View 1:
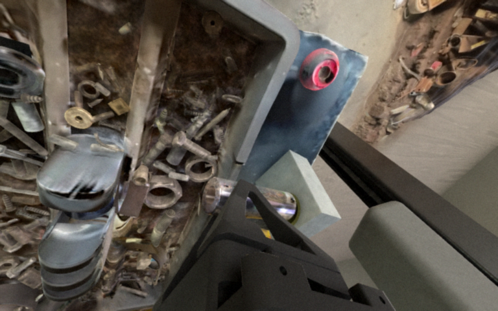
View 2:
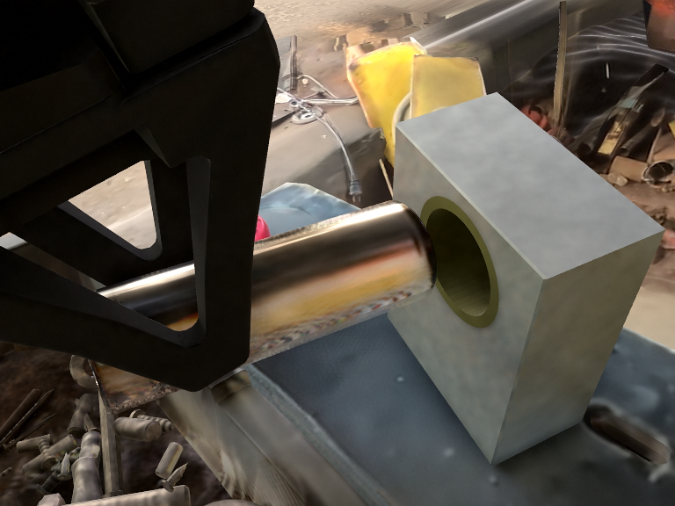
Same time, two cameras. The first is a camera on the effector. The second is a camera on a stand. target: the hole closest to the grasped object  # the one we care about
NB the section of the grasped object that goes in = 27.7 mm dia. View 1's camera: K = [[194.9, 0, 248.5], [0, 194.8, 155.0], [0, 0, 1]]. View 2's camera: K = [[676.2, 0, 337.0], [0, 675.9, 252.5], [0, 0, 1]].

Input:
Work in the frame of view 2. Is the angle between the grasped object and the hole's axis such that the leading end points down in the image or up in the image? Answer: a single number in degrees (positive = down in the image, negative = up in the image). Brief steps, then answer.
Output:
Leading end at [407, 248]
50 mm back along its center line: [230, 312]
If it were straight, that would be at [227, 316]
The difference has a component of 2.3 px up in the image
At about 4.21 px/mm, that's 2.3 / 4.21 = 0.5 mm
Its tail end leans asin(0.5 / 50) = 1° that way, so its leading end points down in the image
So: 1
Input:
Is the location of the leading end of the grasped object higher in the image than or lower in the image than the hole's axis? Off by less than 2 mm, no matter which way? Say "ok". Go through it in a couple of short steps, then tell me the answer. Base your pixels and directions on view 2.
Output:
Leading end at [407, 248], hole at [456, 262]
Gap along the axis ≈ 9.9 mm
Pushed straight in, it lands at [440, 236]
Its miss has a component of 29.7 px up in the image
Scale that way ≈ 3.79 px/mm
Offset = 29.7 / 3.79 = 7.8 mm
So: Higher
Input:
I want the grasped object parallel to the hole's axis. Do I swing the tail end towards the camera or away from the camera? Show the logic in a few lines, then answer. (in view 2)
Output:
If it were straight, the grasped object would be seen about 67° from end-on
It's seen about 62° from end-on
Its tail end leans 67 - 62 = 5° towards the camera, so its leading end points away from the camera
So: Away
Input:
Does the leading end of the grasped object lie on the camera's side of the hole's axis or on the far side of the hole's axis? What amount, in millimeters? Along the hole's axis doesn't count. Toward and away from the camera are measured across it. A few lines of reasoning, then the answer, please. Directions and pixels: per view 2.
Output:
View 2: leading end at [407, 248], hole at [456, 262]
View 1: leading end at [285, 206], hole at [285, 210]
Let g be the gap along the axis, d the offset away from view 2's camera, and s the offset downward in view 2
s ≈ -7.9 mm
In view 2 it looks 10.3 mm out along the axis: 0.9 g + 0.44 d + 0.01 s = 10.3
In view 1 it looks -3.6 mm across the axis (down is positive): -1.0 d + 0.04 s = -3.6
Solving: g = 9.9 mm, d = 3.3 mm
So: 3.3 mm to the far side
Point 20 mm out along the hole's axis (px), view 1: [272, 206]
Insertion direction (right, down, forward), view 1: [0.77, 0.33, 0.55]
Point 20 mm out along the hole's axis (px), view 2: [389, 288]
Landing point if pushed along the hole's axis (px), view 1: [292, 208]
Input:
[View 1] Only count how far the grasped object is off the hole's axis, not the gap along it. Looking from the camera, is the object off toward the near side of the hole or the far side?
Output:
Near side
